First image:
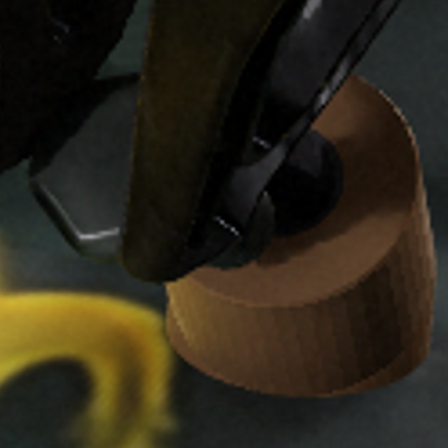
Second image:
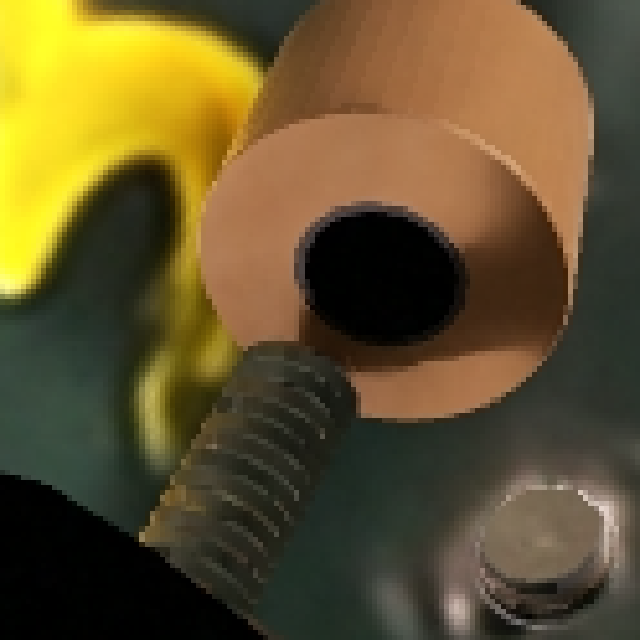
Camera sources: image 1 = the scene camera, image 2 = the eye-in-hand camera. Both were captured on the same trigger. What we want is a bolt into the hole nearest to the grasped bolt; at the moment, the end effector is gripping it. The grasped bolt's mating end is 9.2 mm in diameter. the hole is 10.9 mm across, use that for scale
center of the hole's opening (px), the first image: (280,179)
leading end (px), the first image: (231,223)
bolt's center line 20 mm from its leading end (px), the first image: (167,189)
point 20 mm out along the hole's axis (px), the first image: (258,82)
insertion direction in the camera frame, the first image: [0.18, 0.41, 0.90]
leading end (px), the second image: (304,374)
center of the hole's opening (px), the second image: (380,277)
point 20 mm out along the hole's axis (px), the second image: (316,469)
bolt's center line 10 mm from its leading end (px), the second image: (244,487)
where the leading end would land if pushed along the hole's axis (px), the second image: (317,339)
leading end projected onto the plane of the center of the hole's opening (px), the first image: (236,242)

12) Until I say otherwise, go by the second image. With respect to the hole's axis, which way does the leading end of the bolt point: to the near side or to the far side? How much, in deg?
19° to the near side

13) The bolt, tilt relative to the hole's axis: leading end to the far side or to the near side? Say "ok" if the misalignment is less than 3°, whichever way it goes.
near side

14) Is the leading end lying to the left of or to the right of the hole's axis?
left

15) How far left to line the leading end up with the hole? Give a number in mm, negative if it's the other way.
-2.8

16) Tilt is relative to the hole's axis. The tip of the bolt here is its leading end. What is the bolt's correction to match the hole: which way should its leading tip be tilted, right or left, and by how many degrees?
Left, 7 degrees

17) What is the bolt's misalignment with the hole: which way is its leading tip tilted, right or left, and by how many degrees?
Right, 7 degrees

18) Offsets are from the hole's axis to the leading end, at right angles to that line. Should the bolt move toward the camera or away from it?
toward

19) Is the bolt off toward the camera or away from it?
away
